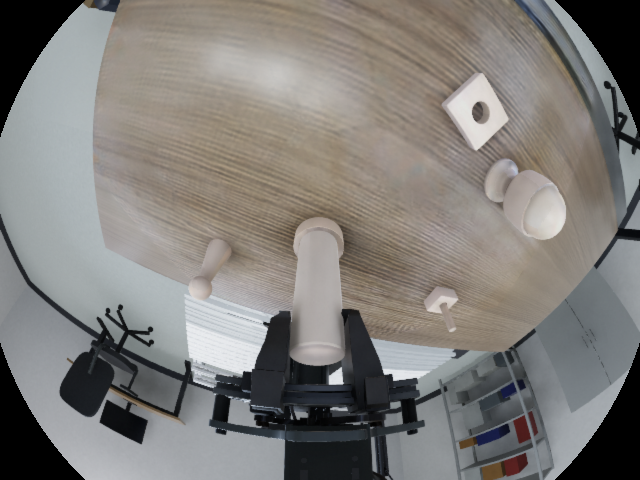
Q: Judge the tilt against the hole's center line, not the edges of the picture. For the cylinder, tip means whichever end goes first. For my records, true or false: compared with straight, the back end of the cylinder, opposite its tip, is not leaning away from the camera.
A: False
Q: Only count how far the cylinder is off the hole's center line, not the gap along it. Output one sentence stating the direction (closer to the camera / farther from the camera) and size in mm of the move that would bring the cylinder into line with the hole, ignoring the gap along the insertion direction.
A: Move it 5.6 mm farther from the camera.
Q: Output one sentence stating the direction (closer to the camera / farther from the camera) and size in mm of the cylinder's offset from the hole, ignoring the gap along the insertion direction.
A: The cylinder is 5.6 mm closer to the camera.
